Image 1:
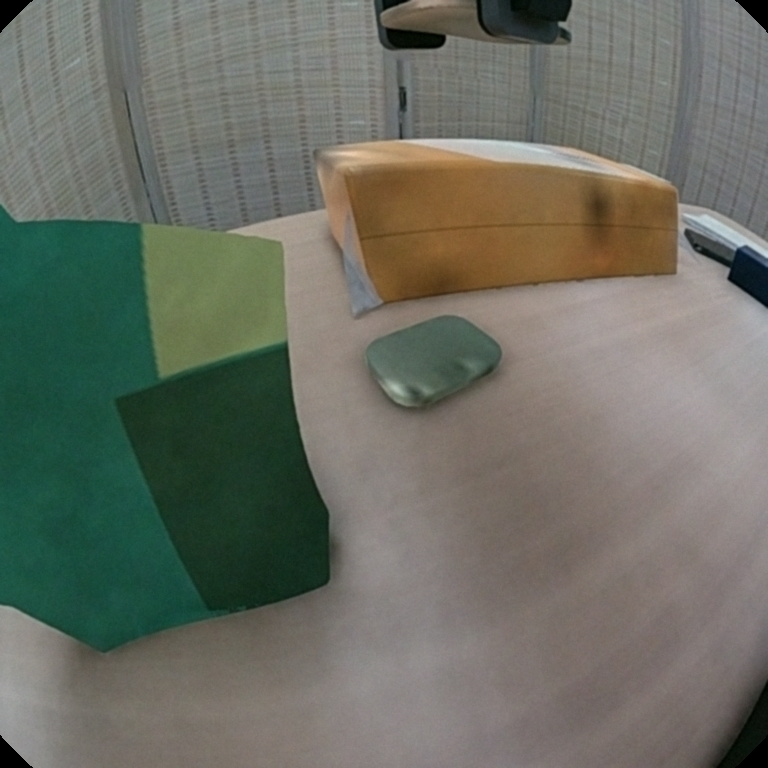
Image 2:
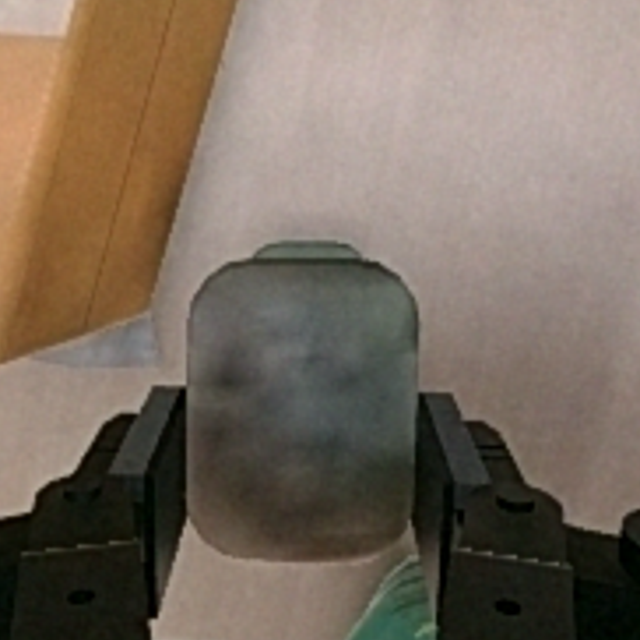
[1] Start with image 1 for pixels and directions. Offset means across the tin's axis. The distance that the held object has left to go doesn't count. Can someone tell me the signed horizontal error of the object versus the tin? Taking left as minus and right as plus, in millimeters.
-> +10.9 mm

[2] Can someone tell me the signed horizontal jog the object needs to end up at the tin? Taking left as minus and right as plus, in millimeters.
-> -10.9 mm

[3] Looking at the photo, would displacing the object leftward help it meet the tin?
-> Yes

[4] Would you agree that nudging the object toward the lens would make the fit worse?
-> No

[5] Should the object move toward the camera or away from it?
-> toward

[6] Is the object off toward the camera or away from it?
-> away
